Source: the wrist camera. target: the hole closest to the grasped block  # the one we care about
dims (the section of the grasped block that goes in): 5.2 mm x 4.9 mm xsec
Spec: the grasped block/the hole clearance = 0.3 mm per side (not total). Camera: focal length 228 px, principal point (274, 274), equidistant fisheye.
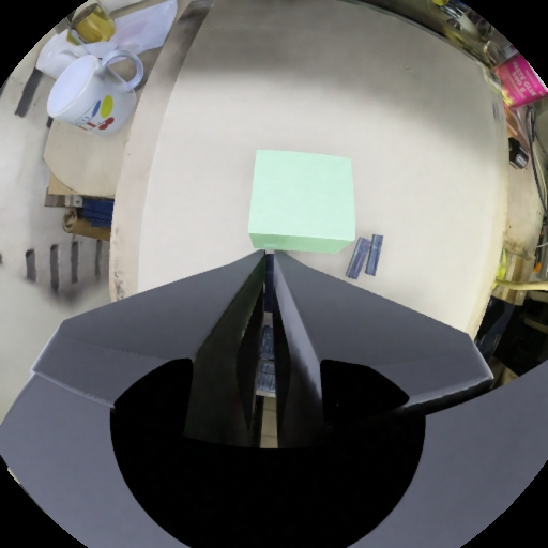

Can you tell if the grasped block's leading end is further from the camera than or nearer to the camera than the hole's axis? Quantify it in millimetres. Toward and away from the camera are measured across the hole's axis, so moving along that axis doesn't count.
3 mm further

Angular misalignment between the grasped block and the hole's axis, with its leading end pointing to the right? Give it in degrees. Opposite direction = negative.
-6

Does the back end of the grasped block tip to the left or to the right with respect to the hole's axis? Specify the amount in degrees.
6° right

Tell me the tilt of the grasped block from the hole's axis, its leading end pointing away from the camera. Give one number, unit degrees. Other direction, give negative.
1

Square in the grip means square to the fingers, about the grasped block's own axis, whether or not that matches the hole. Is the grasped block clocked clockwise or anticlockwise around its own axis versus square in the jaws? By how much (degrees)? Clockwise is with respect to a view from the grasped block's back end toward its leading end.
Can't tell exactly from this view: somewhere between 24° clockwise and 16° anticlockwise. I'd look again from closer, or from another side.

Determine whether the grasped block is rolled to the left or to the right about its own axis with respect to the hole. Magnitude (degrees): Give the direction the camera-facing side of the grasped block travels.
Hard to tell from this view: somewhere between 27° left and 12° right. I'd look again from closer, or from another side.
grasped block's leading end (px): (269, 254)
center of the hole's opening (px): (270, 245)
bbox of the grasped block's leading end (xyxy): [263, 253, 275, 256]
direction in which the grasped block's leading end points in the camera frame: [-0.04, -0.99, 0.12]
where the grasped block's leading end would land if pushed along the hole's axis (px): (270, 247)
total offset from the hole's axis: 3 mm
